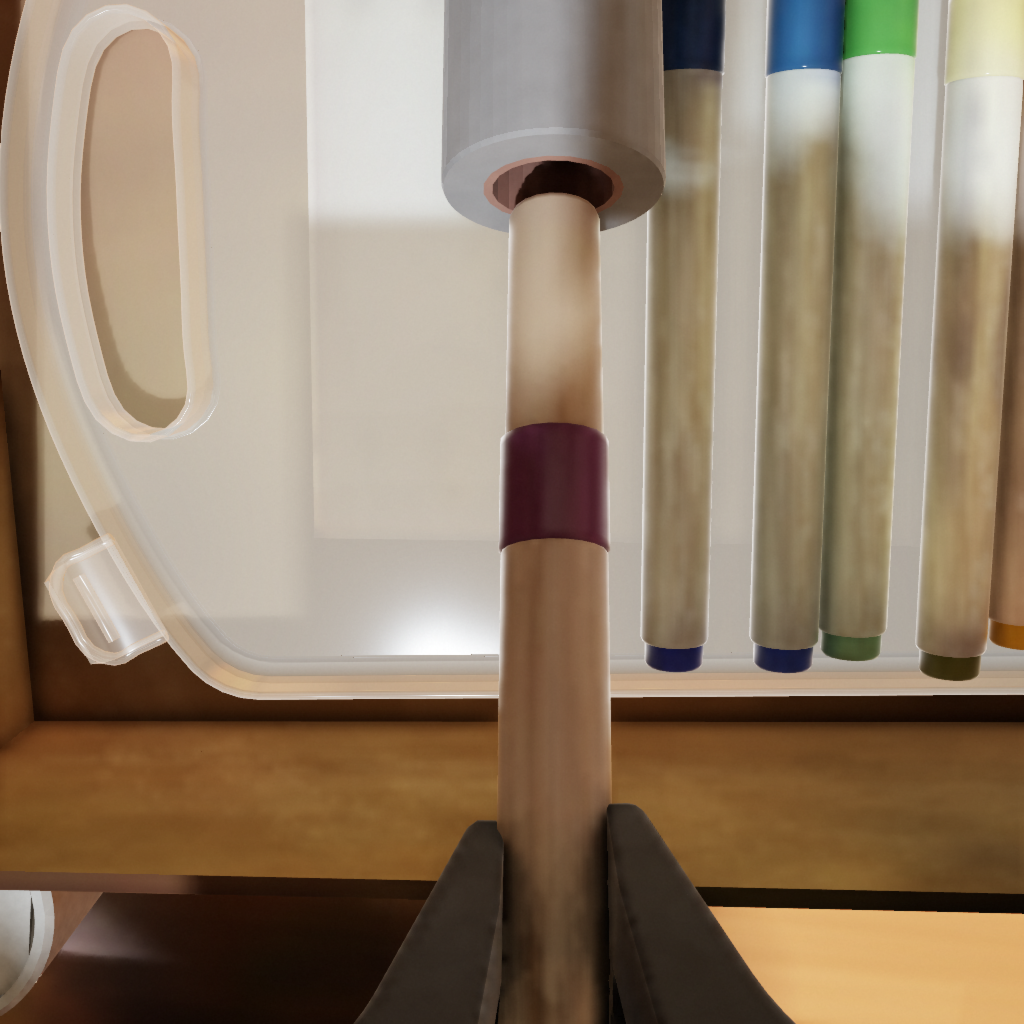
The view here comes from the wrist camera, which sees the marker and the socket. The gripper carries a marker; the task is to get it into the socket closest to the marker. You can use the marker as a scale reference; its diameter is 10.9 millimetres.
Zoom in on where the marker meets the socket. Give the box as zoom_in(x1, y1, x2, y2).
zoom_in(260, 0, 850, 590)
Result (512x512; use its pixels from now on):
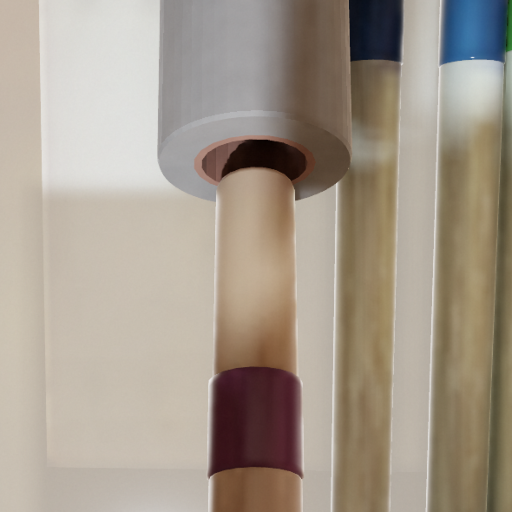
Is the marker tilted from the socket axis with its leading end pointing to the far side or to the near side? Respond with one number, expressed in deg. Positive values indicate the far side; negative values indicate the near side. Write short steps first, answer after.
If it were straight, the marker would be seen about 64° from end-on
It's seen about 58° from end-on
Its rear end leans 64 - 58 = 6° to the near side, so its leading end points to the far side
Final answer: 6
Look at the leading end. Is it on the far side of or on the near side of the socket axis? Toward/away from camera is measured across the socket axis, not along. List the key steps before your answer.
Leading end at (255, 185), socket at (254, 165)
Gap along the axis ≈ 3.1 mm
Pushed straight in, it lands at (255, 162)
Its miss has a component of 2.7 px to the near side
Scale that way ≈ 3.72 px/mm
Offset = 2.7 / 3.72 = 0.7 mm
Final answer: near side
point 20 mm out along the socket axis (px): (254, 317)
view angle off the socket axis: 63°
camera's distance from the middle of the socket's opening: 13.4 cm
